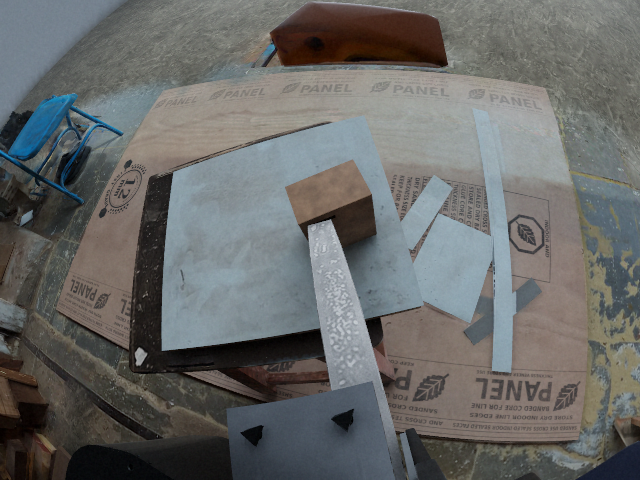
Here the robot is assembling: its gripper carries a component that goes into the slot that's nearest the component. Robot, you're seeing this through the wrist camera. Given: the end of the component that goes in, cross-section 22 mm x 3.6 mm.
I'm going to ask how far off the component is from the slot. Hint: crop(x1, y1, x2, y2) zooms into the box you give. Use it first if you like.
crop(270, 210, 380, 320)
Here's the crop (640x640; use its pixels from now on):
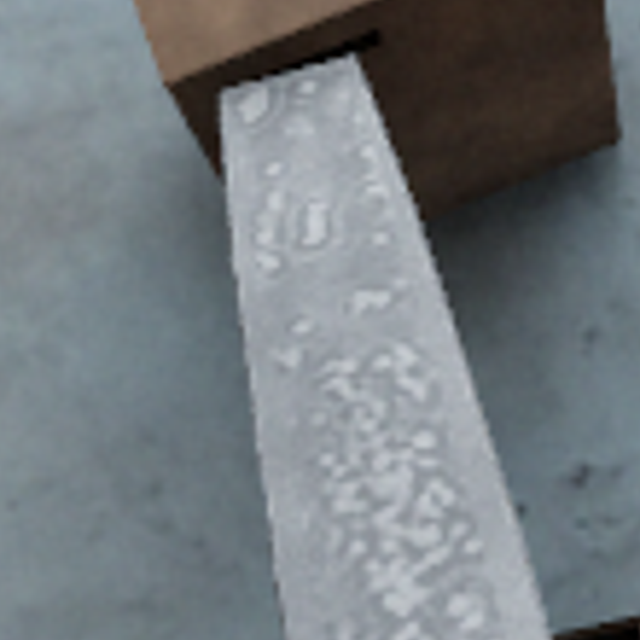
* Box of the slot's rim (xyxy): [224, 27, 384, 105]
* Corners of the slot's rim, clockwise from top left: (224, 91), (378, 27), (384, 42), (232, 105)
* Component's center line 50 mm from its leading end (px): (355, 365)
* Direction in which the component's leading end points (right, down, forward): [-0.16, -0.69, 0.70]
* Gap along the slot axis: 3.4 mm
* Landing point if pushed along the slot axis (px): (280, 60)
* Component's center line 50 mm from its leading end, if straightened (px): (419, 408)
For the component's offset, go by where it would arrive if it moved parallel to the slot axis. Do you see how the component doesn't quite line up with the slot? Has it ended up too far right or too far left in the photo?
It's ended up too far left.
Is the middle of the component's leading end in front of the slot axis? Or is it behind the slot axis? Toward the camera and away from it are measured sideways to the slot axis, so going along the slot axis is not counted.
In front
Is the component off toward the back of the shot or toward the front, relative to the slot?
Toward the front
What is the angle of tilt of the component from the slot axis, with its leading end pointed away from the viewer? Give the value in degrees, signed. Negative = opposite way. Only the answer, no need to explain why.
+17
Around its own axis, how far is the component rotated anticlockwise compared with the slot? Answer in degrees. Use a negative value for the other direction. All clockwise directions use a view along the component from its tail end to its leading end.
-4
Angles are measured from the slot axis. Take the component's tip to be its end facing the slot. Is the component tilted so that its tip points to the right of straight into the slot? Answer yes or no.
yes
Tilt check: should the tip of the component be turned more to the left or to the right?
left
